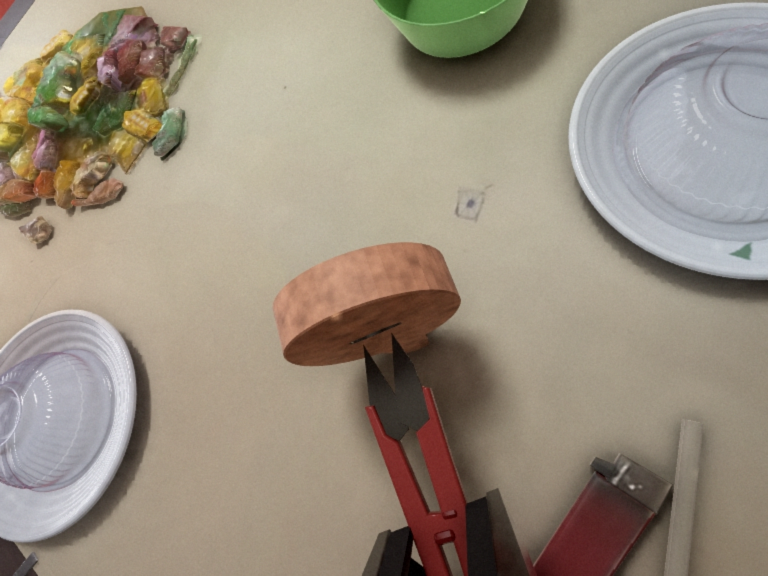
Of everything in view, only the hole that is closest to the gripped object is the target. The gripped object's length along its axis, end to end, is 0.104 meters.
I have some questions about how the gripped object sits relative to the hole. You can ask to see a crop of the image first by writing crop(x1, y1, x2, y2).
crop(250, 260, 510, 520)
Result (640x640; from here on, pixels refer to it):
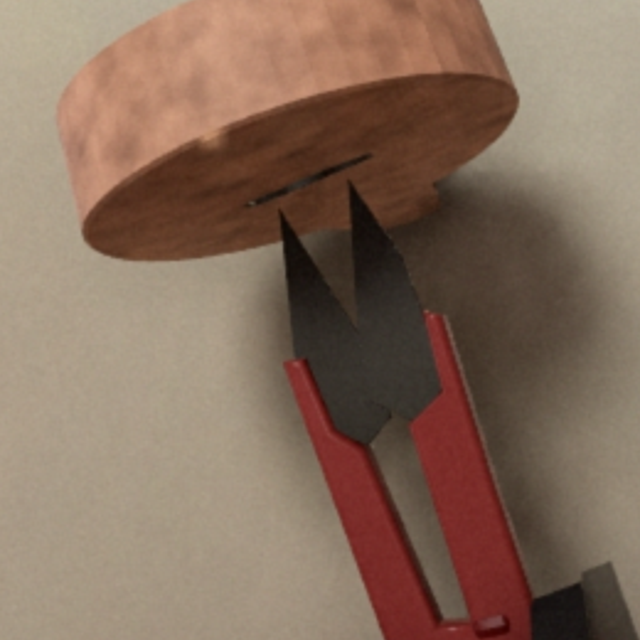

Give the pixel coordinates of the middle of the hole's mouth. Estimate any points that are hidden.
(308, 181)

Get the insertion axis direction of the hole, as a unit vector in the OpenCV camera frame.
[-0.30, -0.88, 0.36]

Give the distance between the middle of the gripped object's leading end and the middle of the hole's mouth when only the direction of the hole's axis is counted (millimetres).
2 mm

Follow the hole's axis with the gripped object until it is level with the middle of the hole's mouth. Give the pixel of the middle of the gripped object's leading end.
(311, 184)

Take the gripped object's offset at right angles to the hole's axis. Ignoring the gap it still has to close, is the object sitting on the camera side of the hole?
No

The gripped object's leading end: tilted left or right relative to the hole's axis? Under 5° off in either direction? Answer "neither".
neither

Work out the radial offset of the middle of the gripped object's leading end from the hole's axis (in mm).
3 mm
